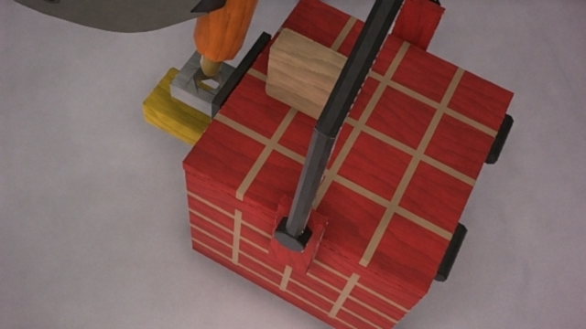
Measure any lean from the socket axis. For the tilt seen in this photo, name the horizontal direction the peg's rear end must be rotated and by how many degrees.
Left, 10°
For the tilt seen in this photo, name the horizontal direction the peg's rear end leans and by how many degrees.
Right, 10°
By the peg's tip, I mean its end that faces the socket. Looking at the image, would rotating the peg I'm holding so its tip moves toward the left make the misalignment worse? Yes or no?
Yes
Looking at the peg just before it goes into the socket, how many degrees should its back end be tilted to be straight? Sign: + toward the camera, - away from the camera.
-3°
